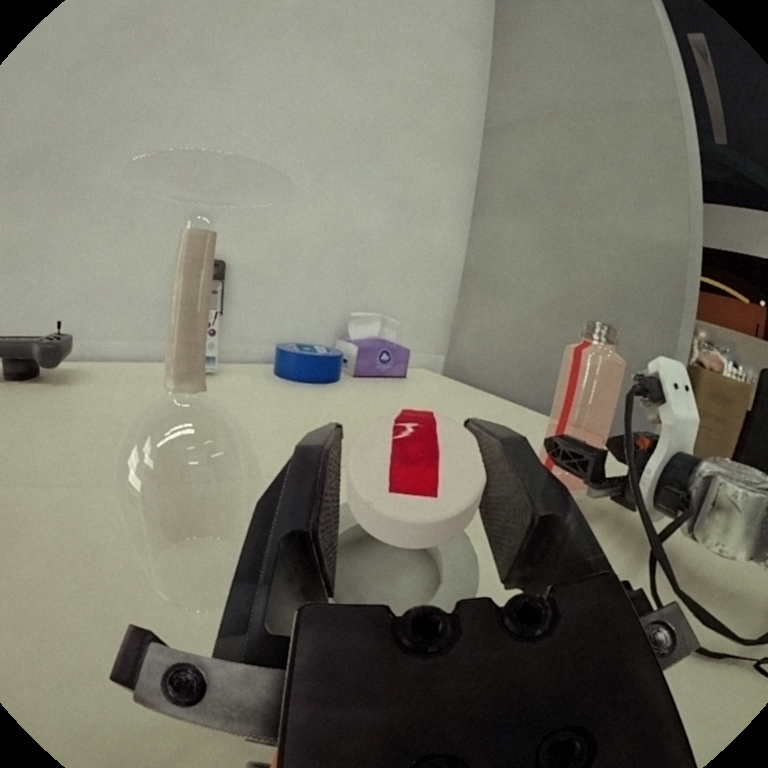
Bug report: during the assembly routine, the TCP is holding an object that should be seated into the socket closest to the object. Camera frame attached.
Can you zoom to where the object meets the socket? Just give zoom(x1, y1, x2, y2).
zoom(240, 370, 550, 680)
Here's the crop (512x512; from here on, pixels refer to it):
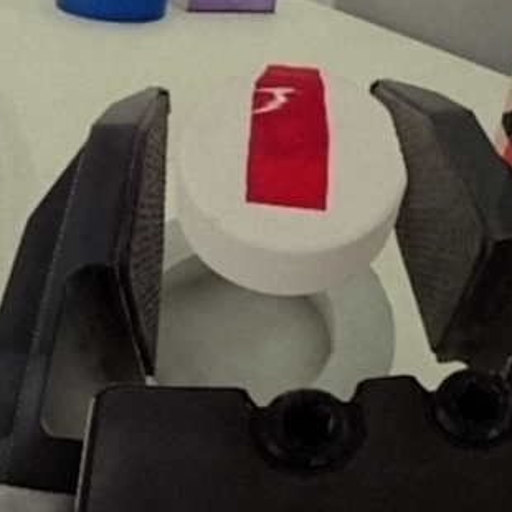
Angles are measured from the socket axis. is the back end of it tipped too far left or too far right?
right
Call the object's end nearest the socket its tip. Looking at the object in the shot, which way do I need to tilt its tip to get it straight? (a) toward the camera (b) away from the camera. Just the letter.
a
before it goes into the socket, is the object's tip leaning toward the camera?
no
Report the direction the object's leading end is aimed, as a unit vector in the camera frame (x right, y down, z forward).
[-0.01, 0.76, 0.64]
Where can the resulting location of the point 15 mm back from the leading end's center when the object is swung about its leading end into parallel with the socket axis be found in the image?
[290, 133]
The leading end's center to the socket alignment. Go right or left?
Left
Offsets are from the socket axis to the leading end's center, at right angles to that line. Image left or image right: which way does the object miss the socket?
Image right
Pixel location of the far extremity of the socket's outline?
[237, 246]
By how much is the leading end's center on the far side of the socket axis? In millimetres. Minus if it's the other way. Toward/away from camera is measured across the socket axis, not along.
11
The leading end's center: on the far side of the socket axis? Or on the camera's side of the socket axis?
Far side
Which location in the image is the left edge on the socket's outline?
[135, 320]
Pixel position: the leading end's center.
[287, 193]
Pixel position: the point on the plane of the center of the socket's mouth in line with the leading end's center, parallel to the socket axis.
[283, 279]
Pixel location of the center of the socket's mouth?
[235, 324]
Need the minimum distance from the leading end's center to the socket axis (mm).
15 mm
